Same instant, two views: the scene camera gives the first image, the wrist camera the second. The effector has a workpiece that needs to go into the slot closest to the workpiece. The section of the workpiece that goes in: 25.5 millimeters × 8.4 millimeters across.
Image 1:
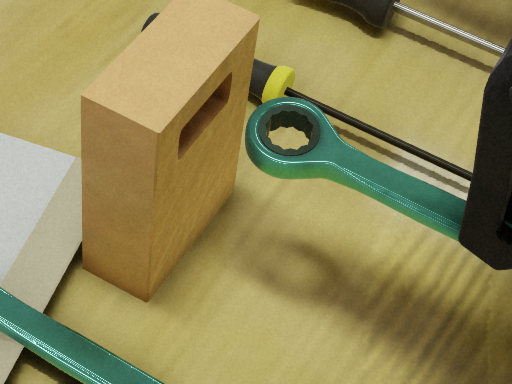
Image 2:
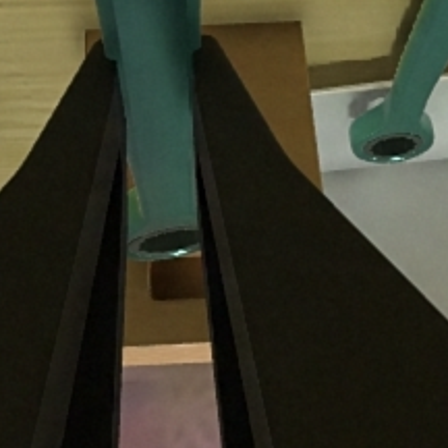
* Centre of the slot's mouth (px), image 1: (205, 115)
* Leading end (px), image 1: (250, 119)
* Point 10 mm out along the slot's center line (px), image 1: (235, 129)
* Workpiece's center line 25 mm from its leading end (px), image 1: (325, 155)
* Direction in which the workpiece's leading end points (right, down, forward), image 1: [-0.87, -0.43, 0.22]
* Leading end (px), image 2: (170, 240)
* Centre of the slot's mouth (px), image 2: (214, 268)
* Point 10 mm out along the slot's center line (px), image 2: (215, 256)
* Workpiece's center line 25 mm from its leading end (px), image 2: (167, 202)
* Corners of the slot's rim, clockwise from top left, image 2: (146, 242), (278, 236), (284, 294), (148, 301)
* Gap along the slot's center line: 10.1 mm
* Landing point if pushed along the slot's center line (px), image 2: (171, 252)
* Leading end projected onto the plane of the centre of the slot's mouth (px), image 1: (220, 105)
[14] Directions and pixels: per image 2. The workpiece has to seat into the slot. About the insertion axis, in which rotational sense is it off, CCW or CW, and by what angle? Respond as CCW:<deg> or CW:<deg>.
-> CCW:7.7
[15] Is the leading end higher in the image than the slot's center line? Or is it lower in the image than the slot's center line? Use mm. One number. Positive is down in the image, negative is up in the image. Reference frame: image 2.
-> -3.6
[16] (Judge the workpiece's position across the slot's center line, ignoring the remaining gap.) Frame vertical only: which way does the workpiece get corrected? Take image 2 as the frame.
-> Toward the bottom
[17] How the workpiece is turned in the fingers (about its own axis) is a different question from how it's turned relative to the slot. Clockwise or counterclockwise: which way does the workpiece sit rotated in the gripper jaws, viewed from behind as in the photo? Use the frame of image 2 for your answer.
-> Counterclockwise
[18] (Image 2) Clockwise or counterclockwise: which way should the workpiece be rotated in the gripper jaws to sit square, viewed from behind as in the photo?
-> Clockwise
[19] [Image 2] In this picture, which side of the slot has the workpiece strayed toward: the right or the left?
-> It has strayed toward the left.
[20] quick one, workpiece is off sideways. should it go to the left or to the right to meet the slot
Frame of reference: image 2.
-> to the right
